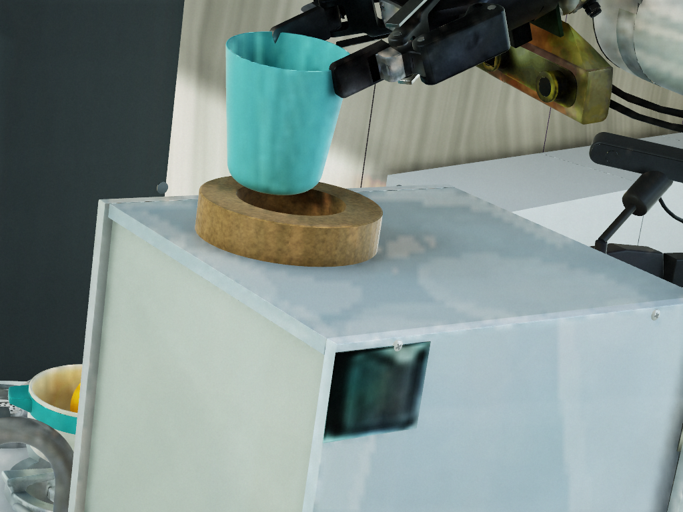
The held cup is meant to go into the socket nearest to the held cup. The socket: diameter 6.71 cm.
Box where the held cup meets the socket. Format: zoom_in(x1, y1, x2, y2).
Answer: zoom_in(110, 30, 360, 280)
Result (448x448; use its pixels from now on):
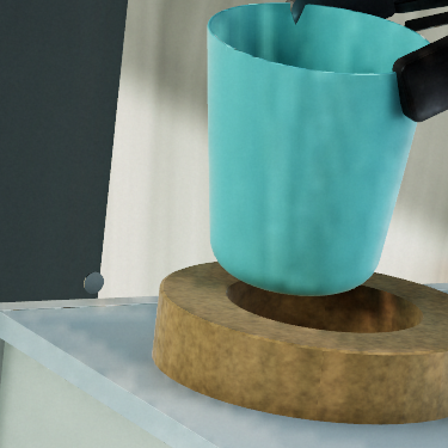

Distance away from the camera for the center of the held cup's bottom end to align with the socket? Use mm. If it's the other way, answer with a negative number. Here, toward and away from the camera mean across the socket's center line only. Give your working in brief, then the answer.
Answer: Leading end at (292, 272), socket at (325, 303)
Gap along the axis ≈ 4.0 mm
Pushed straight in, it lands at (290, 283)
Its miss has a component of 15.4 px further from the camera
Scale that way ≈ 0.75 px/mm
Offset = 15.4 / 0.75 = 20.5 mm
So: -20.5

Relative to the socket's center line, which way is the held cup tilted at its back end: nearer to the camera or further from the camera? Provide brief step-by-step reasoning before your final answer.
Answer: If it were straight, the held cup would be seen about 76° from end-on
It's seen about 69° from end-on
Its back end leans 76 - 69 = 7° nearer to the camera, so its leading end points further from the camera
So: Nearer
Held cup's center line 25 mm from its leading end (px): (300, 204)
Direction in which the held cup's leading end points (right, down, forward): [-0.13, 0.90, 0.40]
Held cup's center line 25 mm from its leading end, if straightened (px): (300, 201)
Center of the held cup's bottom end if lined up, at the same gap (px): (326, 292)
